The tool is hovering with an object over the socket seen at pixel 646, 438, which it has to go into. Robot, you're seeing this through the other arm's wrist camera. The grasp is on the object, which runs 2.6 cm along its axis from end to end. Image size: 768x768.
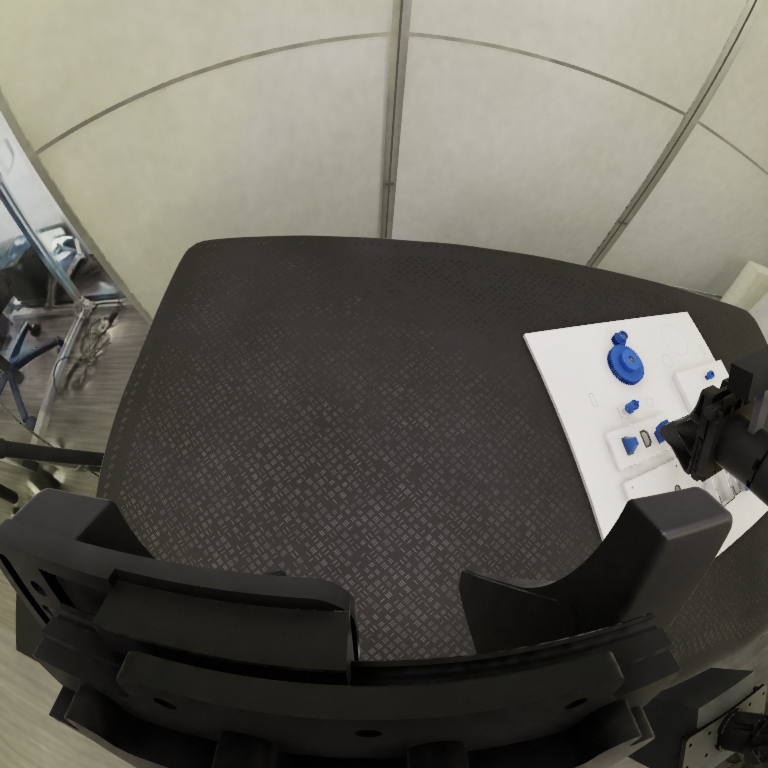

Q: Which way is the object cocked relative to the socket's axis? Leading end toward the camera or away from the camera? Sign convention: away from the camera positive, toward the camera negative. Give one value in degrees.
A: 7
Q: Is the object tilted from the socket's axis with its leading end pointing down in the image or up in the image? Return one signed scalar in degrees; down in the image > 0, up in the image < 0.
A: 10
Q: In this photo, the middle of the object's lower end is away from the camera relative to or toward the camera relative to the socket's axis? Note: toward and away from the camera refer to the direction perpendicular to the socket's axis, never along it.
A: away
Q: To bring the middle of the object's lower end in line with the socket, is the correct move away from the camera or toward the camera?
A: toward
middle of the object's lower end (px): [658, 437]
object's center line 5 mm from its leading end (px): [660, 435]
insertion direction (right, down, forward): [-0.05, 0.47, 0.88]
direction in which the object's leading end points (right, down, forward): [0.12, 0.57, 0.82]
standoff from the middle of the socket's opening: 12.7 mm
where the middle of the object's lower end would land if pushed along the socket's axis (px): [652, 441]
